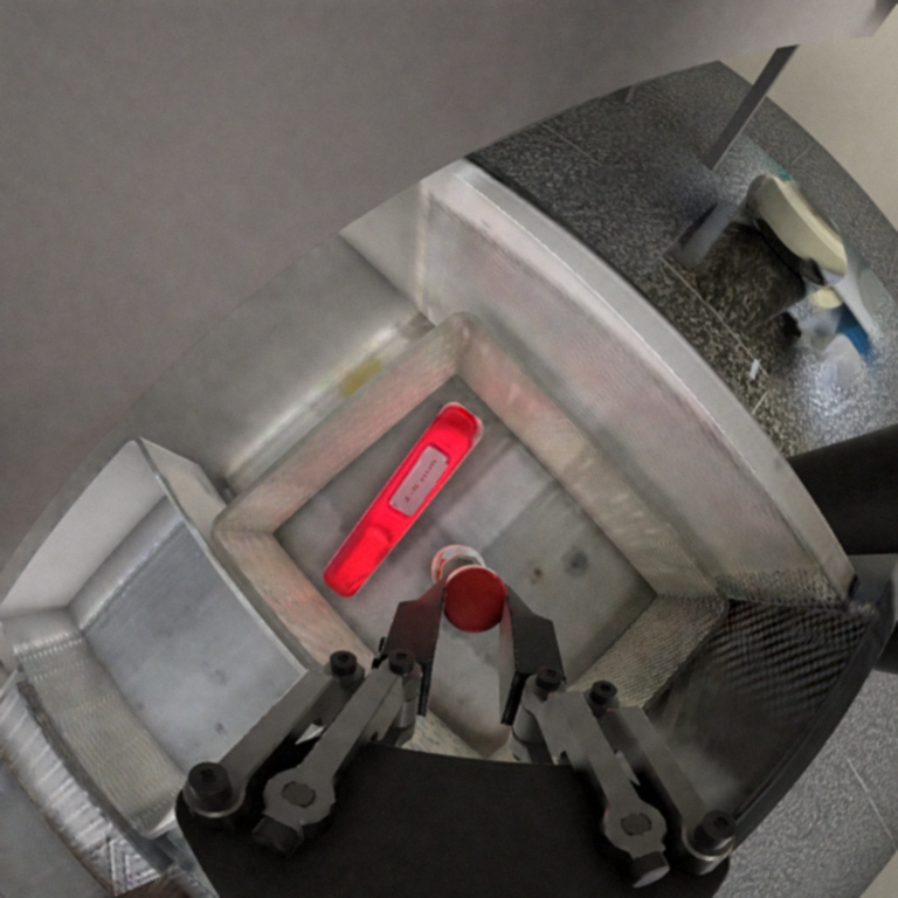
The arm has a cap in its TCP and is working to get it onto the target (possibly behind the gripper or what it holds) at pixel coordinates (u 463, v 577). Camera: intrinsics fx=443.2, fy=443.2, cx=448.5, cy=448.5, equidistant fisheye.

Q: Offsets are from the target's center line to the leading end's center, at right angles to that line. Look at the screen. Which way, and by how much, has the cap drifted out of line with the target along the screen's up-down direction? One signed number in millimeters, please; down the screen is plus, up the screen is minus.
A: +6 mm
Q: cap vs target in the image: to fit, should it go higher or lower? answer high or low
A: high
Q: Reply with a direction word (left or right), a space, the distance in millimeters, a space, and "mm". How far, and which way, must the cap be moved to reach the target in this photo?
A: left 3 mm
